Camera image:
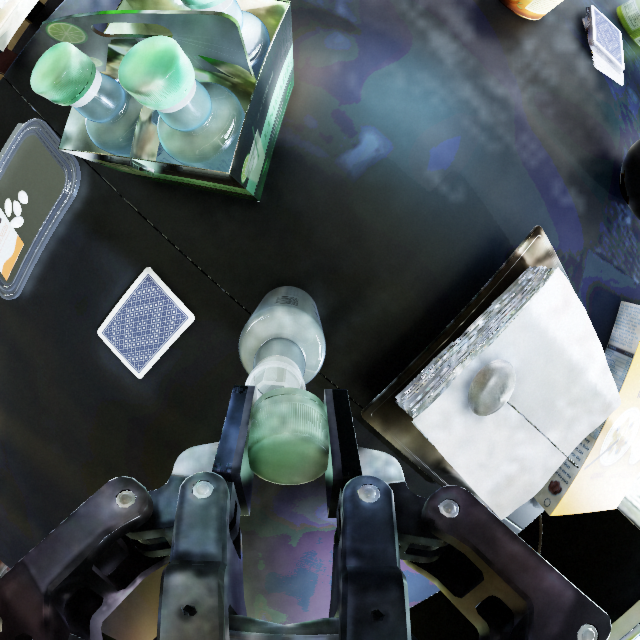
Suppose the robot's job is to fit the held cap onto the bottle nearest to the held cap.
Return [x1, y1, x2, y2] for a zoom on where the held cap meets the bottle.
[220, 340, 360, 480]
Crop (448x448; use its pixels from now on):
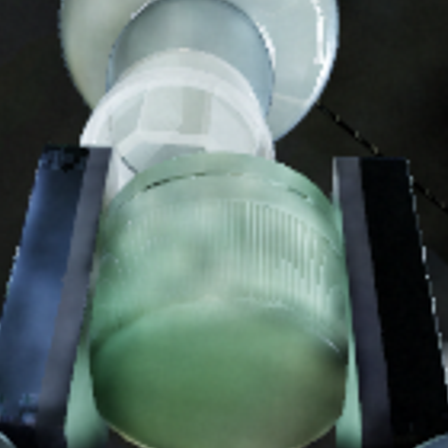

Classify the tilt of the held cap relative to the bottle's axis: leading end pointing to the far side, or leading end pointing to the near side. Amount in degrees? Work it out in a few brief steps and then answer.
If it were straight, the held cap would be seen about 30° from end-on
It's seen about 44° from end-on
Its tail end leans 44 - 30 = 14° to the far side, so its leading end points to the near side
So: 14° to the near side

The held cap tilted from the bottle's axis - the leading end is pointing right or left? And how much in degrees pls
2° left

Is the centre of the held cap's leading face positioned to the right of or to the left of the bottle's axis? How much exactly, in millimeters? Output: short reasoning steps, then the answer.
Leading end at [221, 242], bottle at [169, 209]
Gap along the axis ≈ 9.7 mm
Pushed straight on, it lands at [223, 200]
Its miss has a component of 53.2 px right
Scale that way ≈ 8.9 px/mm
Offset = 53.2 / 8.9 = 6.0 mm
So: 6.0 mm right

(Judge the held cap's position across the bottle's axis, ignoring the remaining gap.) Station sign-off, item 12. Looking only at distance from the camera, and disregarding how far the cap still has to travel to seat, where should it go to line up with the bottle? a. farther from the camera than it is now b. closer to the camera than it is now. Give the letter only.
a

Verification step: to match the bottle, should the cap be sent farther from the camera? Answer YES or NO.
YES

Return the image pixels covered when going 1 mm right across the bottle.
8.9

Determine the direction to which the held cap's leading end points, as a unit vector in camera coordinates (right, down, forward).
[-0.06, -0.45, 0.89]

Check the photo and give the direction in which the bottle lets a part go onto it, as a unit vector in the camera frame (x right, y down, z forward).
[-0.06, -0.22, 0.97]
